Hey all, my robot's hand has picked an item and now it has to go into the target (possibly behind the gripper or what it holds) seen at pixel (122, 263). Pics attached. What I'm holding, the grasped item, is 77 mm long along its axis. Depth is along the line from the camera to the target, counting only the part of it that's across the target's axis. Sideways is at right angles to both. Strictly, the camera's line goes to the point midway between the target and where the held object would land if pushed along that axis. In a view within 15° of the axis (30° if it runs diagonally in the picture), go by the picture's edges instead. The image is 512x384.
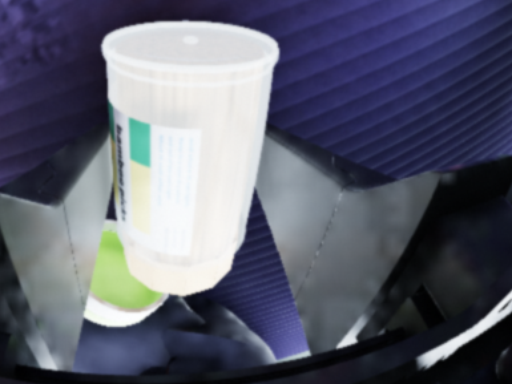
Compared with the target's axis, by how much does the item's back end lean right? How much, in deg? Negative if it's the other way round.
-24

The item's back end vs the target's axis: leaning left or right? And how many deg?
24° left
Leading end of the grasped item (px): [178, 251]
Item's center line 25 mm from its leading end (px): [183, 200]
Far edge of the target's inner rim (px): [147, 237]
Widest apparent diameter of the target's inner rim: 102 px
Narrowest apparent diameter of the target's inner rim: 76 px
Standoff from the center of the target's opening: 20 mm
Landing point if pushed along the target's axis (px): [152, 279]
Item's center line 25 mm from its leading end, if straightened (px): [217, 207]
